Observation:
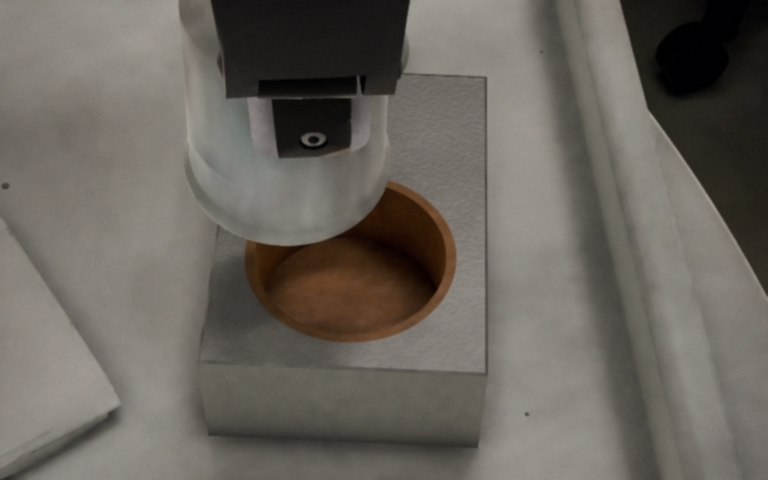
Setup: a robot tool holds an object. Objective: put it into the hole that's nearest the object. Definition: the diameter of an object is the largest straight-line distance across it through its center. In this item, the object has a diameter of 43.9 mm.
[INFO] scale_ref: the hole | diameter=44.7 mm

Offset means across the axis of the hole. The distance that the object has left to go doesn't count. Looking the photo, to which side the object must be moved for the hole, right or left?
Right
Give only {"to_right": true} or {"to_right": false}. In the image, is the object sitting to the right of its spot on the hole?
{"to_right": false}
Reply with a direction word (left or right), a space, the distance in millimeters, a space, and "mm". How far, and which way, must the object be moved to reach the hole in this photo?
right 13.4 mm
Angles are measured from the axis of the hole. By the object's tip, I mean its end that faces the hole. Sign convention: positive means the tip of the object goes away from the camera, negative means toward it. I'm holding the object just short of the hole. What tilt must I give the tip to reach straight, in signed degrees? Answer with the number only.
-4.7
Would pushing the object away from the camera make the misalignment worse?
No
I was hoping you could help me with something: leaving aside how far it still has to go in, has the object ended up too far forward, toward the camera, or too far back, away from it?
forward
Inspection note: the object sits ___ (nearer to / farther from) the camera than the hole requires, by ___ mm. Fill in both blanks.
Nearer to, 0.8 mm
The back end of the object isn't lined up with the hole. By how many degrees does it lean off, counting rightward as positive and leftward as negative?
+1.5°
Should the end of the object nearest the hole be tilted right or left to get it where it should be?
right
